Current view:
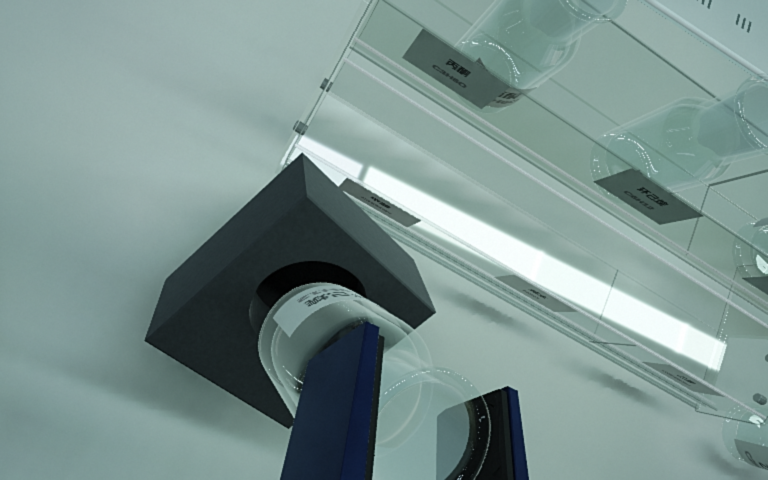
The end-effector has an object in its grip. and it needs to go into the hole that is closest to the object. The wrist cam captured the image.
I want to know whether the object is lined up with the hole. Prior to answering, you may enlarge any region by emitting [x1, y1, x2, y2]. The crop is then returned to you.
[170, 110, 540, 480]
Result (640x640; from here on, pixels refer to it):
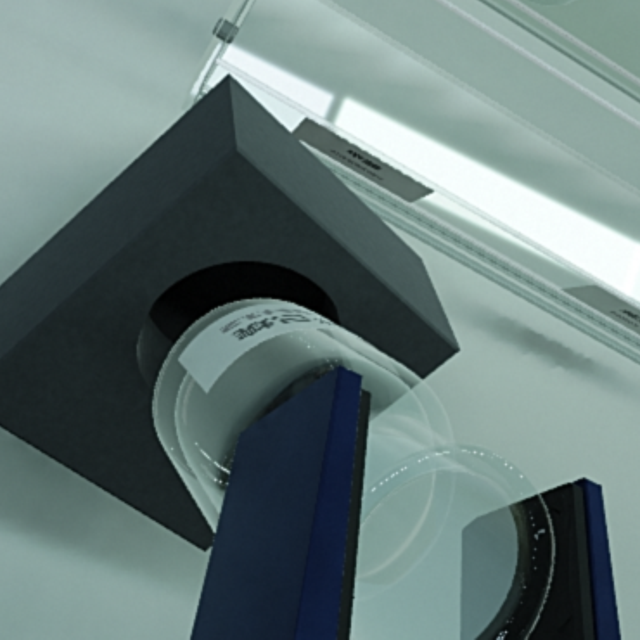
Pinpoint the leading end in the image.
(251, 393)
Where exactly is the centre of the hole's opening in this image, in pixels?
(242, 349)
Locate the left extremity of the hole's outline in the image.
(137, 360)
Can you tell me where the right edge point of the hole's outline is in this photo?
(344, 339)
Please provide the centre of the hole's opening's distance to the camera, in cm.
21.4 cm
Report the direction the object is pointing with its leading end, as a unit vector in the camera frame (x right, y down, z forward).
[-0.40, -0.11, 0.91]
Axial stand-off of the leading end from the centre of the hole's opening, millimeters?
12.1 mm
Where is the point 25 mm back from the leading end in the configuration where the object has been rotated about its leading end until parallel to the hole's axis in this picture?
(259, 473)
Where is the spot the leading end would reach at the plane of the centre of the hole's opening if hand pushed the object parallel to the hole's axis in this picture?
(248, 359)
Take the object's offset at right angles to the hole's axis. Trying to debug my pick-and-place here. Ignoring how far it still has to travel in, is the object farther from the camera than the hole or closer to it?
Farther
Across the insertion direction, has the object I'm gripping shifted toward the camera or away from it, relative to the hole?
It has shifted away from the camera.
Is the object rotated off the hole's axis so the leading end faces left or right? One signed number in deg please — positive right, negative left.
-15
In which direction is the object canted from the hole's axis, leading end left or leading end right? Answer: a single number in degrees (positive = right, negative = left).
-15
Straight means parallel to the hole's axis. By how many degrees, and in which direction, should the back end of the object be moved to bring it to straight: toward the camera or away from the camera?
21°, away from the camera
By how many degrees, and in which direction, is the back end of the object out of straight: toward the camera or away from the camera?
21°, toward the camera
